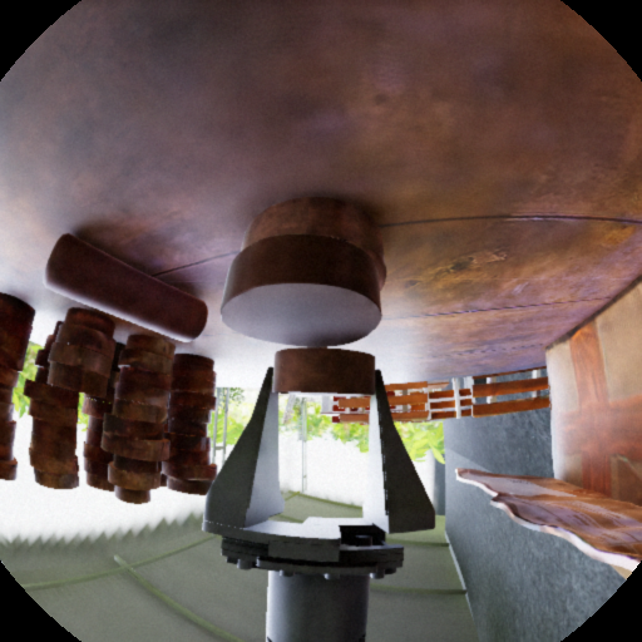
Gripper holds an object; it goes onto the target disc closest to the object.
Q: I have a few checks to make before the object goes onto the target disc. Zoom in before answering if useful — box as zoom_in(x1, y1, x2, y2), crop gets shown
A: zoom_in(170, 180, 500, 510)
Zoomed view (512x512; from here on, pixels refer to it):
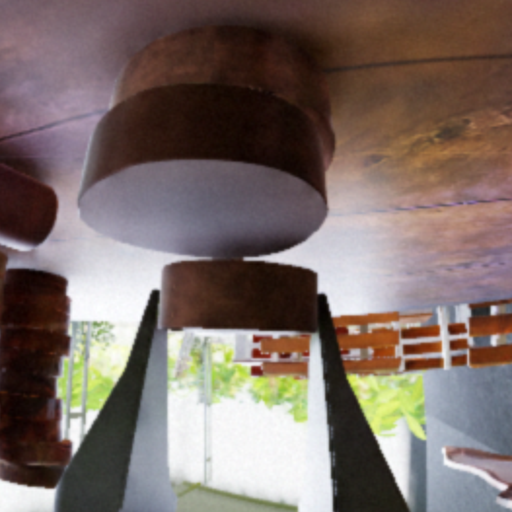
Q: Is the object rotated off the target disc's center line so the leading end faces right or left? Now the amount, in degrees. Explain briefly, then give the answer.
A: Leading end at [238, 275]
10 mm back along its center line: [237, 306]
If it were straight, that would be at [238, 306]
The difference has a component of 0.6 px left
At about 3.11 px/mm, that's 0.6 / 3.11 = 0.2 mm
Its back end leans asin(0.2 / 10) = 1° that way, so its leading end points right
Answer: right, 1°
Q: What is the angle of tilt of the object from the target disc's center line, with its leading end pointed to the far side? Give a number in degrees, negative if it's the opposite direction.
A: -5
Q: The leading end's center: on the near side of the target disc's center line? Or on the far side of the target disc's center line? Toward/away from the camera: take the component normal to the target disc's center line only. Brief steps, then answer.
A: Leading end at [238, 275], target disc at [207, 223]
Gap along the axis ≈ 5.3 mm
Pushed straight on, it lands at [238, 260]
Its miss has a component of 35.9 px to the far side
Scale that way ≈ 1.05 px/mm
Offset = 35.9 / 1.05 = 34.2 mm
Answer: far side
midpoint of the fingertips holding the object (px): [242, 299]
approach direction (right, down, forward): [0.01, -0.93, 0.36]
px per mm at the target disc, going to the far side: 1.4
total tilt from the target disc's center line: 5°
